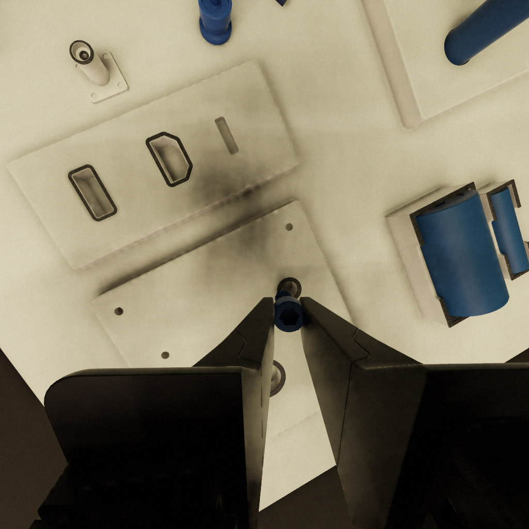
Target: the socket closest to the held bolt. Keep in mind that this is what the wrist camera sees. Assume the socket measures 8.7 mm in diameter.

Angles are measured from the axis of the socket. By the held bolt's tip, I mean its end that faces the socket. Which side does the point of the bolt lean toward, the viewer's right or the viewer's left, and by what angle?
The viewer's right, 9°

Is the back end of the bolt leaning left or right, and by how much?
Left, 9°

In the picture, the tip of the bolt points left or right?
right

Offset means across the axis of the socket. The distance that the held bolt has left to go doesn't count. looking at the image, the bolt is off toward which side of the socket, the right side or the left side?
the left side

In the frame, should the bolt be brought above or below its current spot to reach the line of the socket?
Above
